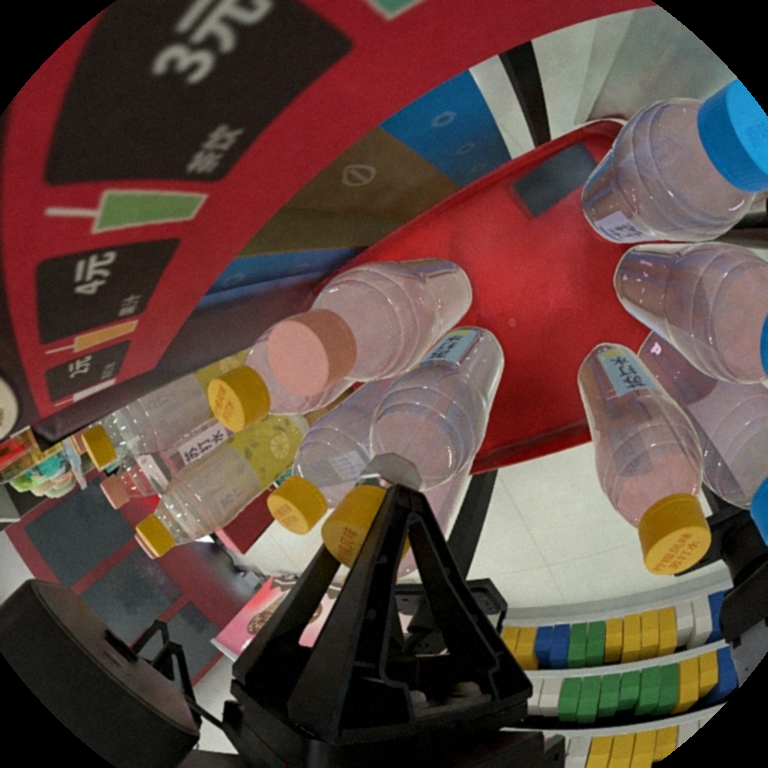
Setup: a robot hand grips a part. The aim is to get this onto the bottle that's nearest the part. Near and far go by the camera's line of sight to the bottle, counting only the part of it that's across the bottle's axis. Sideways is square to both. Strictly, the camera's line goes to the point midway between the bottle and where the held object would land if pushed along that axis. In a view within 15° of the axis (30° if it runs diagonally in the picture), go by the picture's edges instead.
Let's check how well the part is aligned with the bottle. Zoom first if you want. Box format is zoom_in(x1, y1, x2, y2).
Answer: zoom_in(300, 420, 460, 580)
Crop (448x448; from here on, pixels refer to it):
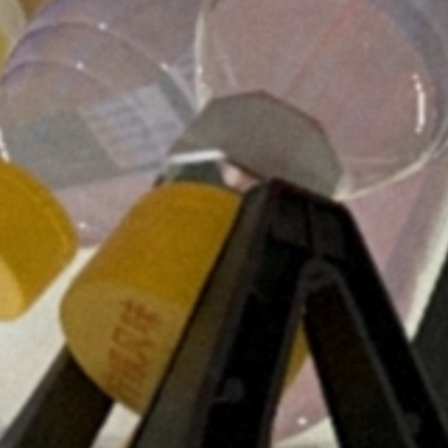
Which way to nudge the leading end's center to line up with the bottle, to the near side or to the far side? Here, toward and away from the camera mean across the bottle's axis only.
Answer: far side
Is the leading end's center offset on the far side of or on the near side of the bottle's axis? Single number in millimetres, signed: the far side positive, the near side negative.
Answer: -3.5
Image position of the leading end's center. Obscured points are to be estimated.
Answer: (225, 272)
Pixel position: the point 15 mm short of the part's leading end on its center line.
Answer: (171, 348)
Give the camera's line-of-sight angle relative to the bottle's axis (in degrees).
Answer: 50.5°
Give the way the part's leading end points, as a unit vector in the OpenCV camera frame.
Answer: [0.44, -0.36, 0.82]
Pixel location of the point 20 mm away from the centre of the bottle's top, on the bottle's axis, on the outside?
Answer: (159, 310)
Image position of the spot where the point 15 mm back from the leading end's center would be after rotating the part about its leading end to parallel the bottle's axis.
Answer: (173, 350)
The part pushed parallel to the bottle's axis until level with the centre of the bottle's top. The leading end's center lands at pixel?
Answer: (258, 221)
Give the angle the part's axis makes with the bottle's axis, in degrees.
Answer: 1.2°
